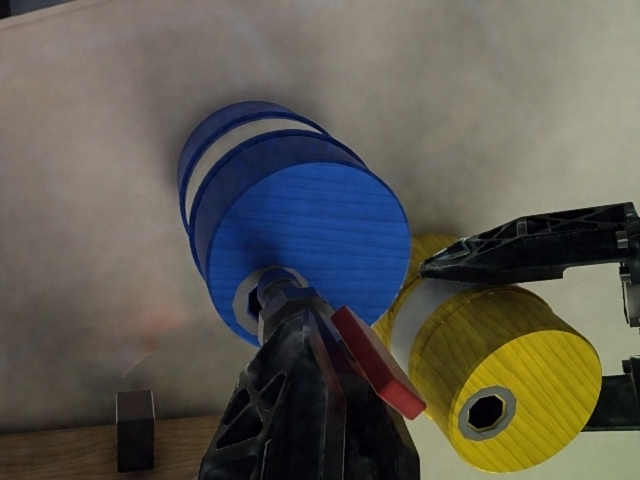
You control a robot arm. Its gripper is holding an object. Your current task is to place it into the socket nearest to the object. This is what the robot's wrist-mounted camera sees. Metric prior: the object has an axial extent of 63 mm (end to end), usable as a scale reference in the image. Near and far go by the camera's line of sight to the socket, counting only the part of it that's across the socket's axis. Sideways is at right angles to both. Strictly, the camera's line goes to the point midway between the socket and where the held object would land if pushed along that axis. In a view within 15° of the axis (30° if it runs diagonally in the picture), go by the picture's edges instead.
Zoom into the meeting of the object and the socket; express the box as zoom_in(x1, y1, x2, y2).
zoom_in(180, 220, 330, 370)
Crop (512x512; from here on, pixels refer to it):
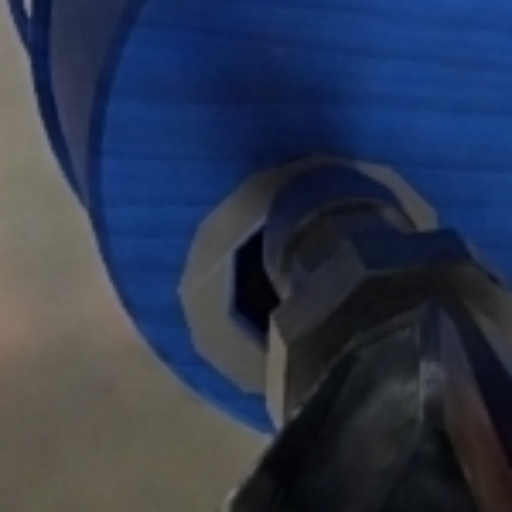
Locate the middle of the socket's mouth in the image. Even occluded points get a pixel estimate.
(315, 280)
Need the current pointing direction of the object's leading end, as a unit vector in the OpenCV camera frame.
[-0.33, -0.44, 0.84]
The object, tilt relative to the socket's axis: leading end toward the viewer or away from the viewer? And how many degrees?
Toward, 6°
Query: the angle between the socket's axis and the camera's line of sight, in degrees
30°
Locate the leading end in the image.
(322, 215)
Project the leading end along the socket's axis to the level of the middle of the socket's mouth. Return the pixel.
(316, 203)
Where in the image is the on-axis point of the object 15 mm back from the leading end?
(376, 313)
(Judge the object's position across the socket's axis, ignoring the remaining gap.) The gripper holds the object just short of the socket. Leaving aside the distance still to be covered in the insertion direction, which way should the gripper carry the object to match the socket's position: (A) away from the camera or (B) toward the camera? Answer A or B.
A
